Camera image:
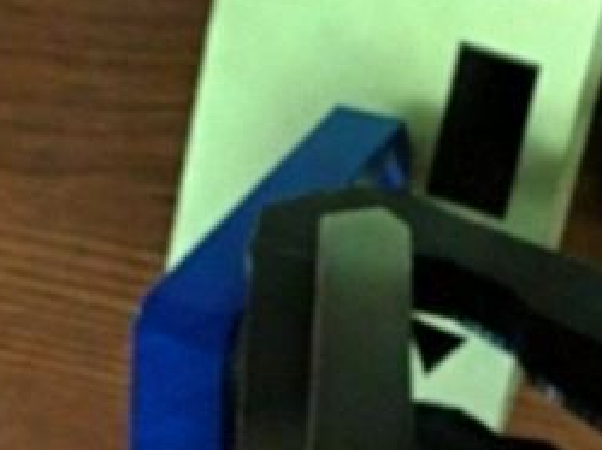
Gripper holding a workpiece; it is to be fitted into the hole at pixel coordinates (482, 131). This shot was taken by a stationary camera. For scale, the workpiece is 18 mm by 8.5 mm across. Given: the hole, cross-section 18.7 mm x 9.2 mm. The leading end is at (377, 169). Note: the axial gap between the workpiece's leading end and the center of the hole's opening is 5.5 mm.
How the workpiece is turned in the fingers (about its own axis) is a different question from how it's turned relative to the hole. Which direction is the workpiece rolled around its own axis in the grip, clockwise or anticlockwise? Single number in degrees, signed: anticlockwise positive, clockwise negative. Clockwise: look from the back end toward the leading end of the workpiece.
-1

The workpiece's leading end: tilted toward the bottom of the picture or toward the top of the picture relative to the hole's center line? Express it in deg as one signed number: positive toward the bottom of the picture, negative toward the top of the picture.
0

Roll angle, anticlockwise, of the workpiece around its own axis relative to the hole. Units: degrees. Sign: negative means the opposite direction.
8

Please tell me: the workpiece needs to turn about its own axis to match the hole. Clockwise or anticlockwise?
clockwise

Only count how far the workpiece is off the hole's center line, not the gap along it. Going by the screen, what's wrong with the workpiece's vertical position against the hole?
It's low

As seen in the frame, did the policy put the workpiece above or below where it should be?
Below

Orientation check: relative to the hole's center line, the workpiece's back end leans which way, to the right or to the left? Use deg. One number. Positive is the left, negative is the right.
1

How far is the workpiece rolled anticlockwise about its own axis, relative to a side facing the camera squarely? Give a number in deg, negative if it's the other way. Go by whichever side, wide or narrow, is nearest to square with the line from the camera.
32

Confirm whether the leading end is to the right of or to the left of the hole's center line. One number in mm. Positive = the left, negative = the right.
11.2

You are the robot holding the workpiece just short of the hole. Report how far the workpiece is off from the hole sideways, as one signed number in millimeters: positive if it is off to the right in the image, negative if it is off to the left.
-11.2 mm
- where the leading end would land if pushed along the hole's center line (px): (390, 152)
